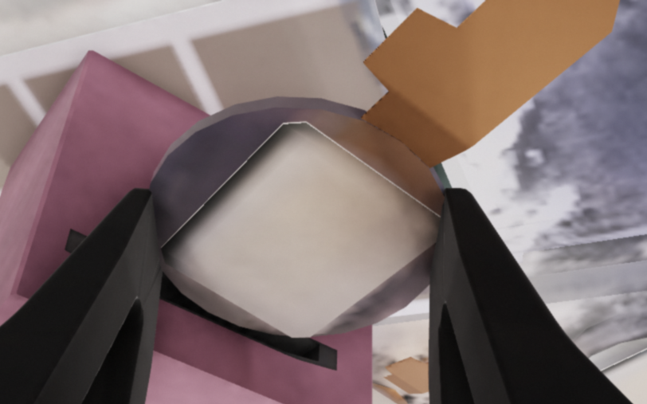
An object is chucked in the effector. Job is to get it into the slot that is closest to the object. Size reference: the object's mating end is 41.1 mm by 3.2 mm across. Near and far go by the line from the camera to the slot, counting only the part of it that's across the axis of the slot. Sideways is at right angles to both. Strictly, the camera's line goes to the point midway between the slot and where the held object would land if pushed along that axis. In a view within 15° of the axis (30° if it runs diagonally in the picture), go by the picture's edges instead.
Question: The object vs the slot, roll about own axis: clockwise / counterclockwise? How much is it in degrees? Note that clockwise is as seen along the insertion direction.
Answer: clockwise, 5 degrees
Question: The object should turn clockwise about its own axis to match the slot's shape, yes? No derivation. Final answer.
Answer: no
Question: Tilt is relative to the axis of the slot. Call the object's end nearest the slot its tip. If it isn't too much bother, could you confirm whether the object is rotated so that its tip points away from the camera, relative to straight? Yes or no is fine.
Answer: No
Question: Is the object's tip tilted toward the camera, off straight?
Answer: Yes.
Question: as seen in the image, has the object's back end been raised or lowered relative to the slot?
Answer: it's been raised.
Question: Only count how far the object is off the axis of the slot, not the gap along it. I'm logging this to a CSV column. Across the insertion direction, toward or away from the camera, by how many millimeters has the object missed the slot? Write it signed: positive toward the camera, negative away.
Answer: 2.2
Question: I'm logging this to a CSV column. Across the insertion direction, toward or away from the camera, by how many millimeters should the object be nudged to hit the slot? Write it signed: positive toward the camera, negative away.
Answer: -2.2
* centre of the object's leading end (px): (212, 308)
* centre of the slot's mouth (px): (211, 307)
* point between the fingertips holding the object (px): (294, 218)
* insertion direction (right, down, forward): [-0.55, 0.47, 0.69]
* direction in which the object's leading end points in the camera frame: [-0.56, 0.54, 0.63]
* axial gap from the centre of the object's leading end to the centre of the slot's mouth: 2.4 mm
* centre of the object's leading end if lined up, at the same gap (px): (219, 300)
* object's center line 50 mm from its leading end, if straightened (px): (447, 118)
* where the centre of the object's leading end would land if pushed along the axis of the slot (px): (204, 315)
